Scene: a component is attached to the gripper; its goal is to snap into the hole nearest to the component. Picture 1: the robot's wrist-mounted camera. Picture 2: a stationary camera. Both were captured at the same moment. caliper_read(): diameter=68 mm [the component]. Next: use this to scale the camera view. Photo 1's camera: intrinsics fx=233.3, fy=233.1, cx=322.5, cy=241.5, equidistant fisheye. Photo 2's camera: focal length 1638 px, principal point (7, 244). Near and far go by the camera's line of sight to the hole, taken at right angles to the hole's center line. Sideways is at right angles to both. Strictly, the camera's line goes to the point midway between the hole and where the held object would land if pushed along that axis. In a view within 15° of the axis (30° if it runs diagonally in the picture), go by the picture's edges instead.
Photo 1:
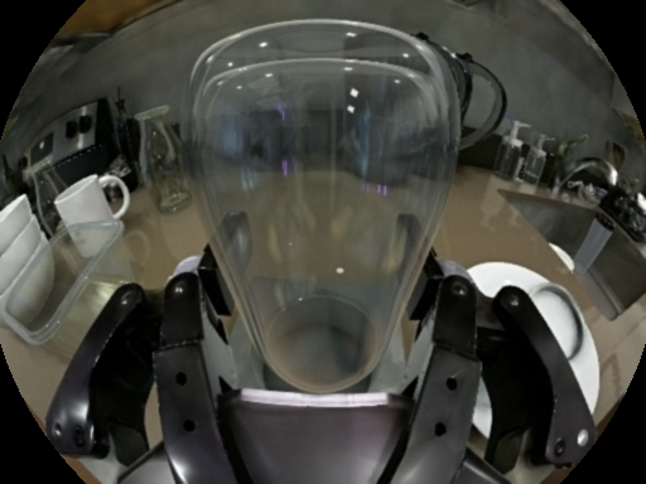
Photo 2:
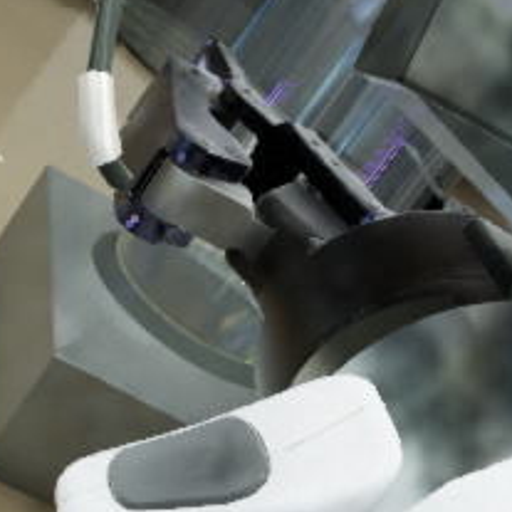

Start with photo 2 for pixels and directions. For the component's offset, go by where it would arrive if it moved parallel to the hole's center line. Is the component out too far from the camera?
Yes
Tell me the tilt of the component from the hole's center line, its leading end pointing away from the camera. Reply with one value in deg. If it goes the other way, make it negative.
0.7
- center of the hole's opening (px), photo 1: (316, 348)
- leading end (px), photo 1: (322, 339)
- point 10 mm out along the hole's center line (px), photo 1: (316, 339)
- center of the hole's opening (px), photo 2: (192, 307)
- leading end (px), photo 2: (202, 297)
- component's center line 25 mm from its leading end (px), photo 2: (247, 235)
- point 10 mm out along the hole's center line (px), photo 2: (210, 283)
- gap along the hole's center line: 2 mm
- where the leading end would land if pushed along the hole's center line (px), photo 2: (198, 303)
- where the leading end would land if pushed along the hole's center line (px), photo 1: (322, 340)
